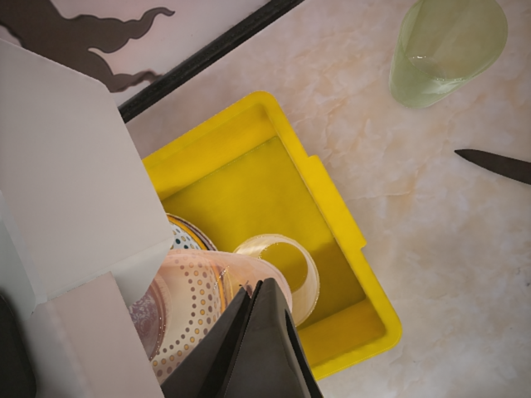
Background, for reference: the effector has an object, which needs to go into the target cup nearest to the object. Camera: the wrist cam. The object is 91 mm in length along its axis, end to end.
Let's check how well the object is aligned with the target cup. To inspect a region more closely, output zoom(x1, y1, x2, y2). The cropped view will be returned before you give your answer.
zoom(150, 198, 350, 398)
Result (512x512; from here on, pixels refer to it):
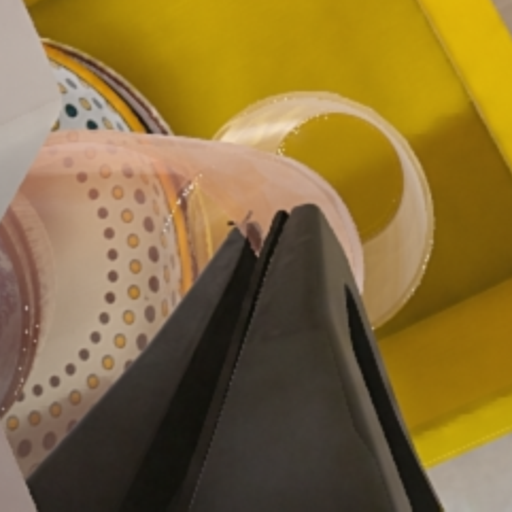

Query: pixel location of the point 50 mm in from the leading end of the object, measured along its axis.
(180, 310)

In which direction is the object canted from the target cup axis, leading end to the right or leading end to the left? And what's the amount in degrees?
right, 7°

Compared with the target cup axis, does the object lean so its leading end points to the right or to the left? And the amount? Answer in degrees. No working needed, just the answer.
right, 7°

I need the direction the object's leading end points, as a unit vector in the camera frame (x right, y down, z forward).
[0.31, 0.11, 0.95]

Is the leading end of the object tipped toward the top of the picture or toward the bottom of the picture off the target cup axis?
down

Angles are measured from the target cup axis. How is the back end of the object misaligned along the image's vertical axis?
Tilted up

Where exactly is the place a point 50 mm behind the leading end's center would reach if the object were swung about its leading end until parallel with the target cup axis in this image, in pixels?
(207, 319)

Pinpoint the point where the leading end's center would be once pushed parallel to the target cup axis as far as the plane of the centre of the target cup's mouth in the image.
(285, 231)

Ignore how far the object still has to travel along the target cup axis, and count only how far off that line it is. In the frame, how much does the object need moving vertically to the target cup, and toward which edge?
5 mm, toward the top edge

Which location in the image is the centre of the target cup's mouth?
(306, 217)

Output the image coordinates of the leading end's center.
(259, 261)

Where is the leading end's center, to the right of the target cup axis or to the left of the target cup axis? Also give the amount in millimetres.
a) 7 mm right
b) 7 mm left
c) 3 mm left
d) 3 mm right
b

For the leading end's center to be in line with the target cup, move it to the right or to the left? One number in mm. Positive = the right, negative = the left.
7

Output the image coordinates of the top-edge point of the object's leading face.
(260, 151)

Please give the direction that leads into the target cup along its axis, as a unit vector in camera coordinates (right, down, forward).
[0.18, 0.08, 0.98]

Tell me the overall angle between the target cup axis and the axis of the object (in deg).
8°
